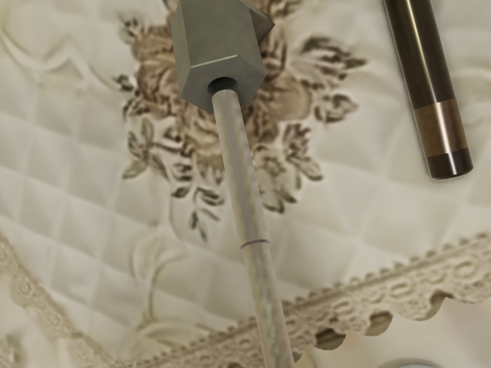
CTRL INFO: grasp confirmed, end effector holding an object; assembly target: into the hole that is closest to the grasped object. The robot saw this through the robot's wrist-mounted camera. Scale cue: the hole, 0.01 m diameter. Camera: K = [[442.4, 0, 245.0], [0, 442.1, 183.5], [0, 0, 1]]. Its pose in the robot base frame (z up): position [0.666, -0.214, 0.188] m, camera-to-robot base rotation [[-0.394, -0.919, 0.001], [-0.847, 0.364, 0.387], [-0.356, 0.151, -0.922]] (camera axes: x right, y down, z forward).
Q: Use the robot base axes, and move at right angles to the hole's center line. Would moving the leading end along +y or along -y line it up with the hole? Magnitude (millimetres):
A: 0.8 mm +y
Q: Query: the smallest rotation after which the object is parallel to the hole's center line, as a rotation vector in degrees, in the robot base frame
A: [0, 0, -1]
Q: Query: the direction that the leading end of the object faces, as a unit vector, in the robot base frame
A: [0.88, 0.01, -0.48]
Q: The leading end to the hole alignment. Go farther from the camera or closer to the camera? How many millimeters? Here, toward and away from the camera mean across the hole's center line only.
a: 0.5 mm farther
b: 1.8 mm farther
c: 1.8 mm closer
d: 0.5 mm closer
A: b
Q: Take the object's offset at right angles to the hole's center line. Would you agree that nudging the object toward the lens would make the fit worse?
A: Yes
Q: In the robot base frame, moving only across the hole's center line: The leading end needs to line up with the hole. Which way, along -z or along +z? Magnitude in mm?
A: 1.5 mm -z
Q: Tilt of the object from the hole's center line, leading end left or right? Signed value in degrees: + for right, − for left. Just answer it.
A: -1
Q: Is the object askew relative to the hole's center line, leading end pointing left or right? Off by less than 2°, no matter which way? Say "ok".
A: ok
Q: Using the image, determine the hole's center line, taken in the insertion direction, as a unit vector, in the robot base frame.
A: [0.87, 0.00, -0.48]
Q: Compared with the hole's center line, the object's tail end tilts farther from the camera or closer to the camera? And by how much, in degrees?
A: 0°
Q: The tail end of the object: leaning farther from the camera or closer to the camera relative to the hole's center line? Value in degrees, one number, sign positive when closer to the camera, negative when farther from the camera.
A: 0
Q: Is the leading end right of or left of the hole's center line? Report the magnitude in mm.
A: 0.1 mm left
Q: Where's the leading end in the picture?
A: [224, 98]
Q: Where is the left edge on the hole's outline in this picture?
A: [207, 90]
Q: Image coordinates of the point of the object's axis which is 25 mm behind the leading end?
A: [238, 166]
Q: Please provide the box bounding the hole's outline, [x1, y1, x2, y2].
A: [207, 76, 238, 97]
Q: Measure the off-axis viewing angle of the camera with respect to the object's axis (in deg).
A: 52
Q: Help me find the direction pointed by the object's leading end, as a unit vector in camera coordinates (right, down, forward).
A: [-0.18, -0.87, 0.45]
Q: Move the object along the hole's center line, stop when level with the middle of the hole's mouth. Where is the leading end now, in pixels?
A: [222, 83]
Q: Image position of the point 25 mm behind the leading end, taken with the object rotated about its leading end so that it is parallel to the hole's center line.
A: [237, 166]
